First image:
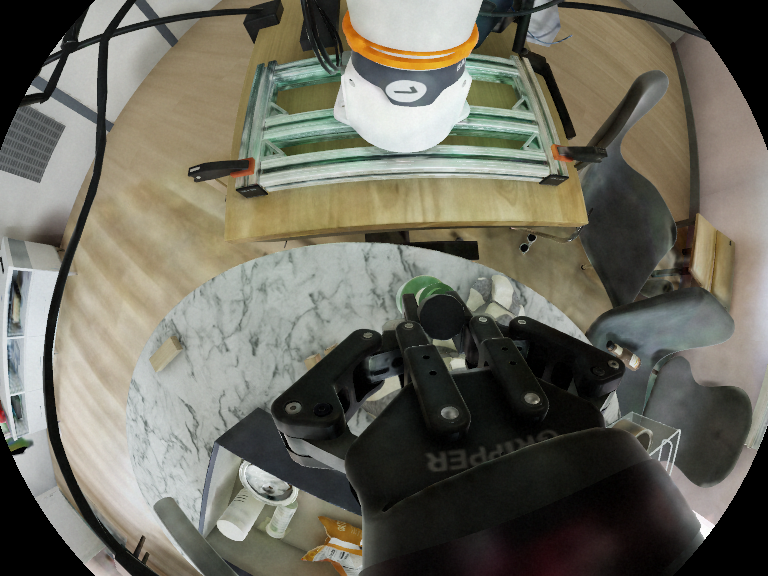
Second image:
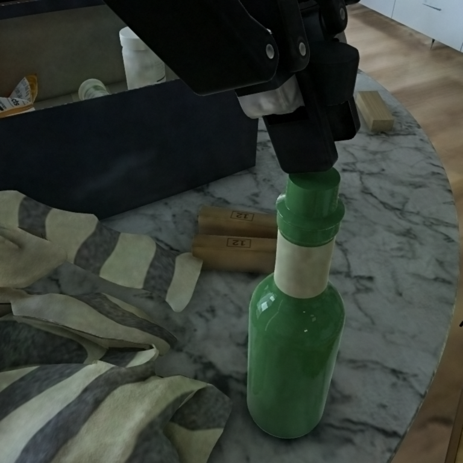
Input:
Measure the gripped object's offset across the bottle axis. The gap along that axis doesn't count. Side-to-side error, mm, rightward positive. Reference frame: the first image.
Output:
-9.3 mm

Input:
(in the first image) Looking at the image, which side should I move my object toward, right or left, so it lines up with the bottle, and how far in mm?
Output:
Right, 9.3 mm

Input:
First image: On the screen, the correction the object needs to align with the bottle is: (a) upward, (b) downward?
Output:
(a) upward
